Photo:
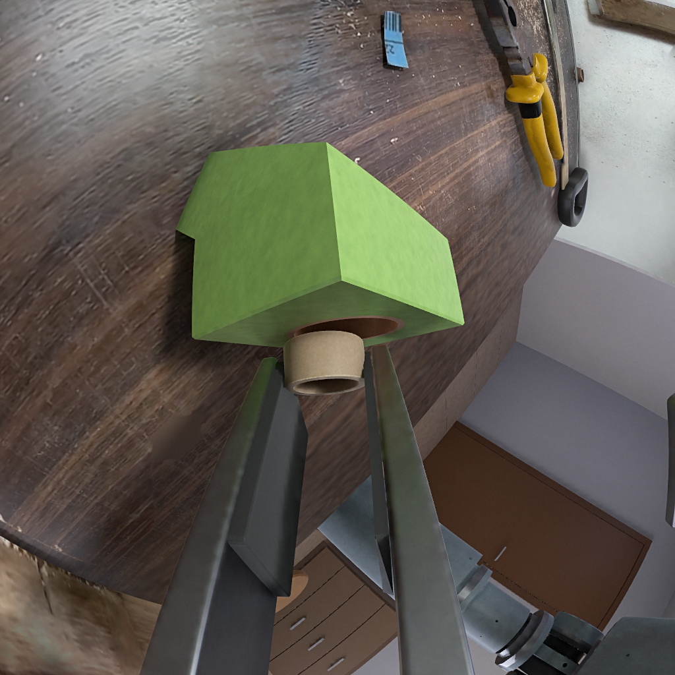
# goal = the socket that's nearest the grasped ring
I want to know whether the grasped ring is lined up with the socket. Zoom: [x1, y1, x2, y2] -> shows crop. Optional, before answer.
[150, 250, 420, 520]
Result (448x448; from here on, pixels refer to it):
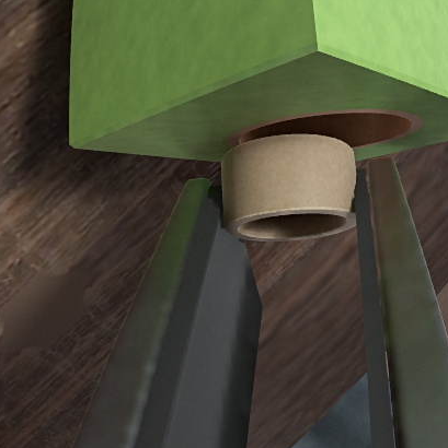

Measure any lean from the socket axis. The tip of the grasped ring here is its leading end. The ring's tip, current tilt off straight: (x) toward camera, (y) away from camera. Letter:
y

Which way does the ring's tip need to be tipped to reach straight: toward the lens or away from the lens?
Toward the lens, by 10°.

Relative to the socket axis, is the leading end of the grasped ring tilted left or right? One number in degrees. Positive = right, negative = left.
0

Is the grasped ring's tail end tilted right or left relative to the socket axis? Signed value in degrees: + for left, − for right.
0

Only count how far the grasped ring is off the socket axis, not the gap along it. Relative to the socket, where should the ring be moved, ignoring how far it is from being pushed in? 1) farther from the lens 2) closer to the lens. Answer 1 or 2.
2

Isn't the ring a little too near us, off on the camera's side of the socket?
No

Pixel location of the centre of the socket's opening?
x=325, y=135

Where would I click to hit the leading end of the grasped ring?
x=287, y=158

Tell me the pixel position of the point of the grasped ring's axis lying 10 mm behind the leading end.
x=292, y=221

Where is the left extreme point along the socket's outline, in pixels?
x=239, y=143

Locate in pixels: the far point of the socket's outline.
x=324, y=151

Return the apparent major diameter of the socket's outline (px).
173 px

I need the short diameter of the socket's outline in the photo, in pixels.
36 px

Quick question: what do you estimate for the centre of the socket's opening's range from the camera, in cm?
8.4 cm

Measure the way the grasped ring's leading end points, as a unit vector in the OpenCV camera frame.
[-0.09, -0.93, 0.35]

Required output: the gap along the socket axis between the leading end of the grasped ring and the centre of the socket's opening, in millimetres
2.2 mm

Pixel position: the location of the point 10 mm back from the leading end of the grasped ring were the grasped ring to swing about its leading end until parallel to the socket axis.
x=293, y=222

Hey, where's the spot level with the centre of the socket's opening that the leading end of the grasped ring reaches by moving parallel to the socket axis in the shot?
x=286, y=144
